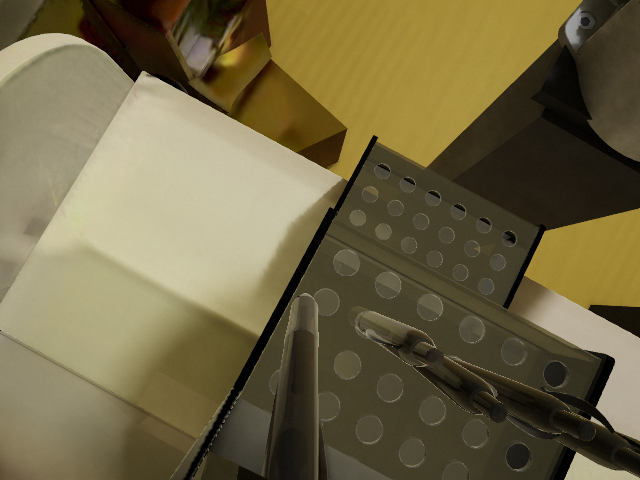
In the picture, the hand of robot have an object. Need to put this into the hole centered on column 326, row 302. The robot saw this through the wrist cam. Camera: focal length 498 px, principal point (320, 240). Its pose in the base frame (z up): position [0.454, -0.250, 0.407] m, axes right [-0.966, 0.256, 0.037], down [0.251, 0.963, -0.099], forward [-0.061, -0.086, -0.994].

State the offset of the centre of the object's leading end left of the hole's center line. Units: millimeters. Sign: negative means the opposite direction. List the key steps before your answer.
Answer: Leading end at (305, 296), hole at (326, 302)
Gap along the axis ≈ 4.0 mm
Pushed straight in, it lands at (305, 296)
Its miss has a component of 20.8 px left
Scale that way ≈ 2.34 px/mm
Offset = 20.8 / 2.34 = 8.9 mm
=> +8.9
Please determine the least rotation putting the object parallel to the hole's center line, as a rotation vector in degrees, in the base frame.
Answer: [14, -6, 0]
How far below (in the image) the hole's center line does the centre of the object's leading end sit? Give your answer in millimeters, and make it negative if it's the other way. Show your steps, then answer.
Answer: Leading end at (305, 296), hole at (326, 302)
Gap along the axis ≈ 4.0 mm
Pushed straight in, it lands at (305, 296)
Its miss has a component of 5.7 px up in the image
Scale that way ≈ 2.35 px/mm
Offset = 5.7 / 2.35 = 2.4 mm
=> -2.4
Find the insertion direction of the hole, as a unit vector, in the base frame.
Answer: [0.00, 0.00, -1.00]
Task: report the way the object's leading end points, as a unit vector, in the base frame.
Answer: [-0.10, -0.25, -0.96]
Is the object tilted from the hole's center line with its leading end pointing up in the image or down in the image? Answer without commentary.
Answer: Up
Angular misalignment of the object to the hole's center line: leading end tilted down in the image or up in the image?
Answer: Up
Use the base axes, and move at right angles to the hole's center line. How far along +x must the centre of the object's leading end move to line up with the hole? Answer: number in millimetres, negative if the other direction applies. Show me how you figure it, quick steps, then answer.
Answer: Move right ≈ 8.9 mm, along [-0.97, 0.26, 0.00]
Move down in the image ≈ 2.4 mm, along [0.26, 0.97, 0.00]
x: 8.9 × -0.97 + 2.4 × 0.26 = -8.0 mm
=> -8.0
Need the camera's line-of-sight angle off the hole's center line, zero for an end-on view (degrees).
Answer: 3 deg
